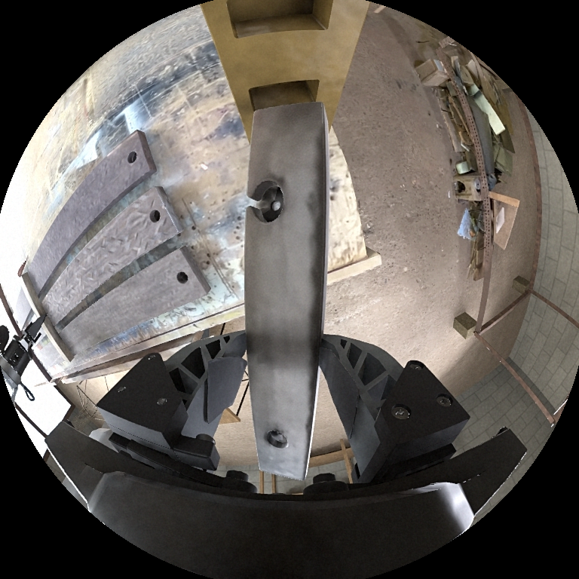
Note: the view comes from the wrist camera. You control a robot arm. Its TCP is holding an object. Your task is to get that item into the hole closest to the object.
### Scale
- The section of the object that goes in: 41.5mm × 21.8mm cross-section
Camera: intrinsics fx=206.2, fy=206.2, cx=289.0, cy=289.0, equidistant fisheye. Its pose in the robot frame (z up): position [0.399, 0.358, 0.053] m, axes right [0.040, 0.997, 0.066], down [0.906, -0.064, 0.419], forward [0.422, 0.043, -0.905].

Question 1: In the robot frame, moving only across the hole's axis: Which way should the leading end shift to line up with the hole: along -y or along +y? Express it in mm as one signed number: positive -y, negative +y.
0.1
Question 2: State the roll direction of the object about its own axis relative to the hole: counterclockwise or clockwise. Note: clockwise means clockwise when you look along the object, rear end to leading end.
counterclockwise
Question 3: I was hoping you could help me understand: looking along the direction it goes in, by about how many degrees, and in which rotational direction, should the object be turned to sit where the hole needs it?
16.6° clockwise
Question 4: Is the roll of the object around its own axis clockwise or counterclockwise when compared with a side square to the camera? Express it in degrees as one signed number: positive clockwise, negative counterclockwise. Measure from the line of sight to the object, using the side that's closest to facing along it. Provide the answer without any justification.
-16.8
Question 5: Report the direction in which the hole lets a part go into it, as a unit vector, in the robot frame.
[-0.94, -0.15, -0.32]
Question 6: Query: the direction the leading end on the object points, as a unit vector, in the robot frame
[-0.97, 0.08, -0.25]
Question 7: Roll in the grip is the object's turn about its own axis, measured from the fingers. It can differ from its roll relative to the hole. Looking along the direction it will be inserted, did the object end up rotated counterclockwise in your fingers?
Yes
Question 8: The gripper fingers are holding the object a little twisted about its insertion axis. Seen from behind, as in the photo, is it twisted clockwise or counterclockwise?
Counterclockwise
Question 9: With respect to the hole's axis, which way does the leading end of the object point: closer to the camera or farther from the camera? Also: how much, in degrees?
closer, 1.1°
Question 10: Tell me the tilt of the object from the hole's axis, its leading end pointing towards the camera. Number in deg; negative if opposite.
1.1
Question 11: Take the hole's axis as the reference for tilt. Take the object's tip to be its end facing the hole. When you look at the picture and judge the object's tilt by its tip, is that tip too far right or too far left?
The tip is too far right.
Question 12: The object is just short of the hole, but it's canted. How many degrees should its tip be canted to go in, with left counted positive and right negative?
+14.1°
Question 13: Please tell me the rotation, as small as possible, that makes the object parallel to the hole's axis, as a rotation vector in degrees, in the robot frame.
[-4, -5, 13]
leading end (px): (291, 113)
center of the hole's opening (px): (284, 95)
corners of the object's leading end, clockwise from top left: (253, 109), (321, 98), (326, 119), (267, 126)
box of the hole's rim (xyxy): [247, 79, 319, 112]
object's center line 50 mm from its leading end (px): (289, 184)
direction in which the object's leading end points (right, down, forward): [0.02, -0.98, -0.18]
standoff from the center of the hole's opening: 19.1 mm
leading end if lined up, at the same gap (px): (290, 113)
